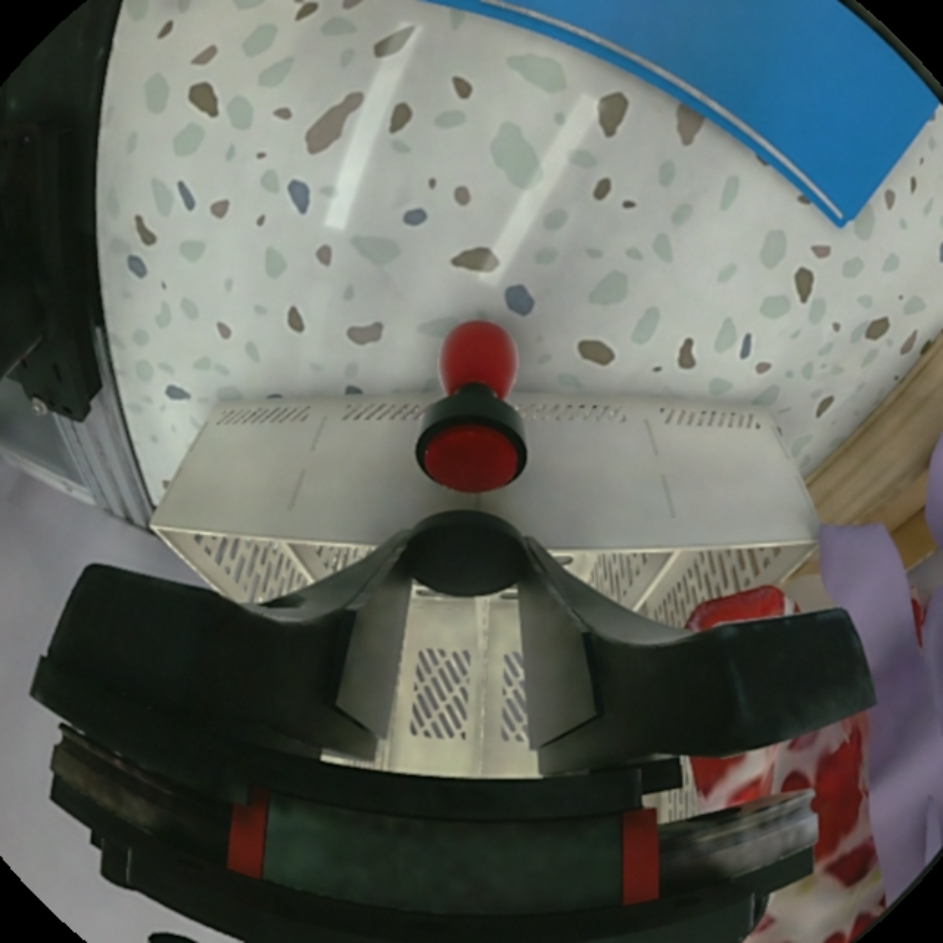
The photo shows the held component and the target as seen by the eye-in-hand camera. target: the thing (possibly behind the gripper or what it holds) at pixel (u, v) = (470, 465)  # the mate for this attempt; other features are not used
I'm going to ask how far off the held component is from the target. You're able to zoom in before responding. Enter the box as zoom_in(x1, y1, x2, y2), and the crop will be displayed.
zoom_in(380, 420, 600, 640)
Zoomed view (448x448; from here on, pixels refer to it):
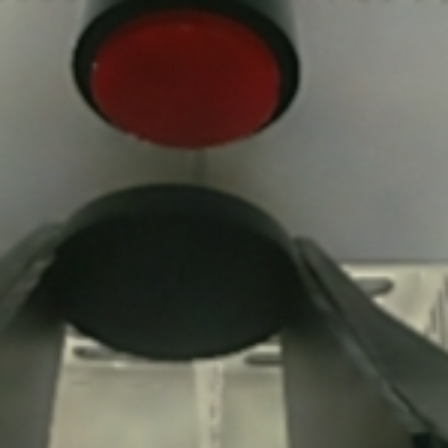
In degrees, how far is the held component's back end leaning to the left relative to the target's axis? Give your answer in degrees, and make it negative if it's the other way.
0
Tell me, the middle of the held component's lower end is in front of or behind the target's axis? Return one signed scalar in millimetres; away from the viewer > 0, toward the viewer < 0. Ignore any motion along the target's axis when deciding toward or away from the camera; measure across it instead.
+14.6
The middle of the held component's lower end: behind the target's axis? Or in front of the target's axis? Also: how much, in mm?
14.6 mm behind
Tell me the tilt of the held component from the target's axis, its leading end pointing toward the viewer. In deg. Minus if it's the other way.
-7
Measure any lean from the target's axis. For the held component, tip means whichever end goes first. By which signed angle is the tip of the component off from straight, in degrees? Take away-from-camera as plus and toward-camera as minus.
+7°
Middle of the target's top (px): (184, 93)
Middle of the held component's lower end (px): (175, 265)
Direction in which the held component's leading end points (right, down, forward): [0.04, -0.67, 0.75]
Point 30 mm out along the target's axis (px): (172, 249)
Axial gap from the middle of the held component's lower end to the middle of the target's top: 24.1 mm
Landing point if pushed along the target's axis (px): (183, 148)
